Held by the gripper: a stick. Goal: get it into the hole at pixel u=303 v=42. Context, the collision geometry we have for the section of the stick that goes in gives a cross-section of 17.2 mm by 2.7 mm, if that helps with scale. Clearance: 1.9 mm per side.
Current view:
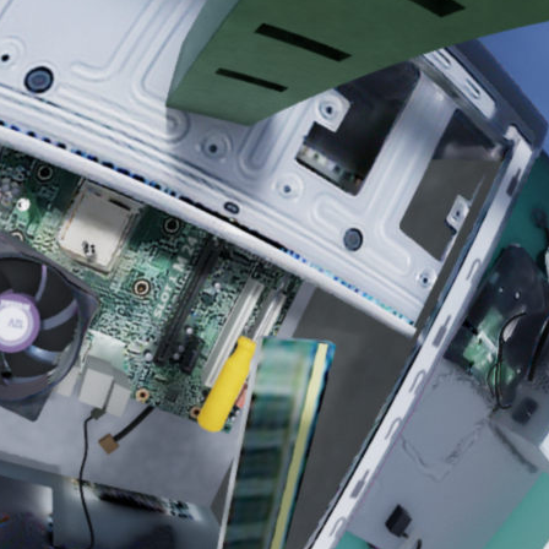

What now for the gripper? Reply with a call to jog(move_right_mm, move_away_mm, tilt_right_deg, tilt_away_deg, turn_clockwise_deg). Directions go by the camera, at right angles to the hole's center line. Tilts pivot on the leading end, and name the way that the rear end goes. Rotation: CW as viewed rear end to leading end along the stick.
jog(-13.8, 8.2, -1, 0, -4)
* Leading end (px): [298, 339]
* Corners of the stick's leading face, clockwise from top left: [258, 333], [329, 341], [336, 345], [263, 337]
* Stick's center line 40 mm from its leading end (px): [262, 505]
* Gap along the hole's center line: 64.9 mm
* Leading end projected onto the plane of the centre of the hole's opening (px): [371, 43]
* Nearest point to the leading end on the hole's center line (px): [236, 318]
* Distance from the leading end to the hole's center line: 16.0 mm
